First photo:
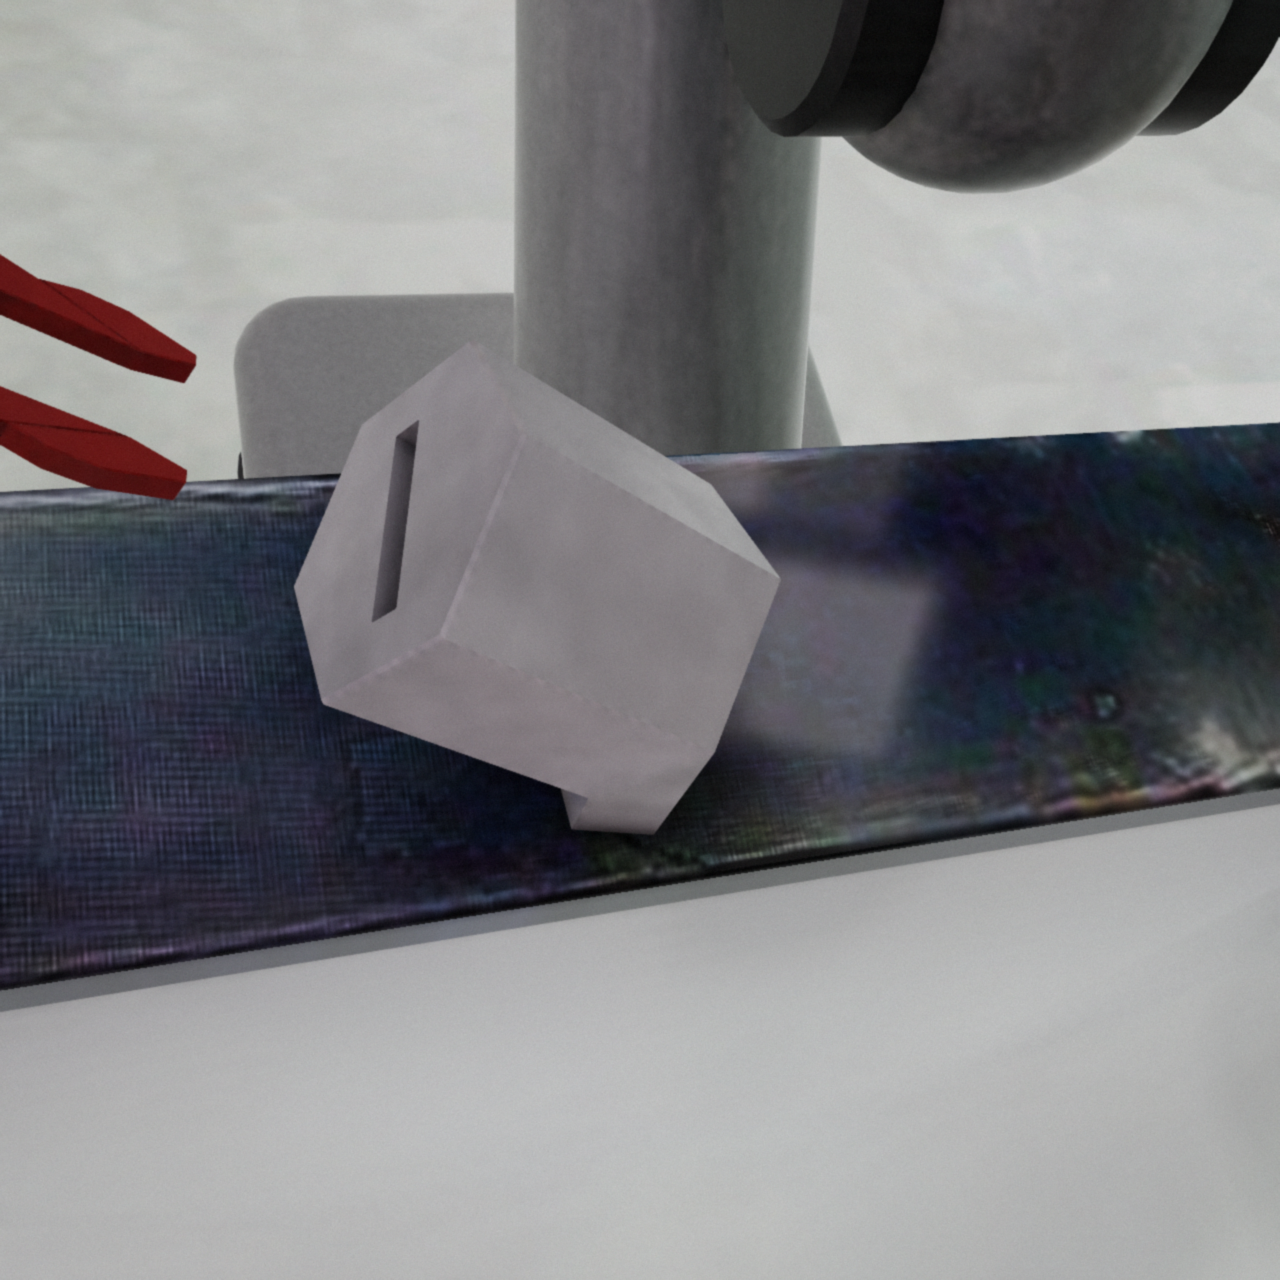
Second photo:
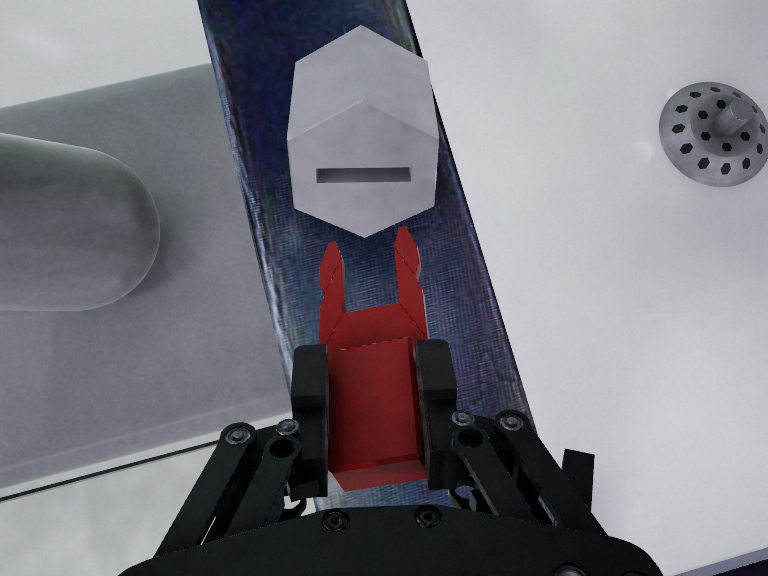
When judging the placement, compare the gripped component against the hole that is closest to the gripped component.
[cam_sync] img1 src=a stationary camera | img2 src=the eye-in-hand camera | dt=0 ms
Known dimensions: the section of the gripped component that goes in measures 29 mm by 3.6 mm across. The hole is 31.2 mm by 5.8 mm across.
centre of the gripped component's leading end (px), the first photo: [186, 425]
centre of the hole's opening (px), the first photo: [396, 517]
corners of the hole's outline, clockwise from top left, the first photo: [396, 436], [419, 419], [396, 608], [371, 623]
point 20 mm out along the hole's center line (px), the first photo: [267, 456]
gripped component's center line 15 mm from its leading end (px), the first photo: [61, 374]
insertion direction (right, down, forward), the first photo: [0.71, 0.34, 0.61]
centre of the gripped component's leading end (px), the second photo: [368, 238]
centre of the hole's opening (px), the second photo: [363, 175]
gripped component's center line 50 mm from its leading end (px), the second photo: [375, 379]
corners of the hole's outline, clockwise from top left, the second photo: [315, 168], [411, 167], [411, 181], [316, 183]
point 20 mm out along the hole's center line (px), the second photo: [364, 214]
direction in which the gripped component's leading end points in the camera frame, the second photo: [-0.05, -0.76, 0.65]
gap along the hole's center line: 31.0 mm
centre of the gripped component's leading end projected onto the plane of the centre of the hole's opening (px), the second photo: [366, 175]
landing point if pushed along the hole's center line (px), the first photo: [394, 523]
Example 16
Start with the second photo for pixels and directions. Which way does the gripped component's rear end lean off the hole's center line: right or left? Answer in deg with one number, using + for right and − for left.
1.1
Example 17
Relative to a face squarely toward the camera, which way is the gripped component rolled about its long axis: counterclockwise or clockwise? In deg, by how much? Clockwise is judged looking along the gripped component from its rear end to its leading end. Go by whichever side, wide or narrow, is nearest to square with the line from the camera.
counterclockwise, 12.9°
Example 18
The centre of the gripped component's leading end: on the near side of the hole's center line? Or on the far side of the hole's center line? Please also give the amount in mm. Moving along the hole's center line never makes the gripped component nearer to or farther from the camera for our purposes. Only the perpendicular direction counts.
far side, 0.2 mm
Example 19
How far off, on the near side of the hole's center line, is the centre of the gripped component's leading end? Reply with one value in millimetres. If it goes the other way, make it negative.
-0.2
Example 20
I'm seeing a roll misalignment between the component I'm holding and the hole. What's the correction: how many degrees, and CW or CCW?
14.6° CW
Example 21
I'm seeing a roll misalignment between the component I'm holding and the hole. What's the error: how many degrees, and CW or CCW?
14.6° CCW
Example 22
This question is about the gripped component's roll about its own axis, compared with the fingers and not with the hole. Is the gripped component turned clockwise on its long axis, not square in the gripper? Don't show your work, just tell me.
no
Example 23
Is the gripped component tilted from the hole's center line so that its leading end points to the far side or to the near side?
near side
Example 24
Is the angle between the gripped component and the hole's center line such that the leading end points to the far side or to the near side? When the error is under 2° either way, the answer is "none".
near side
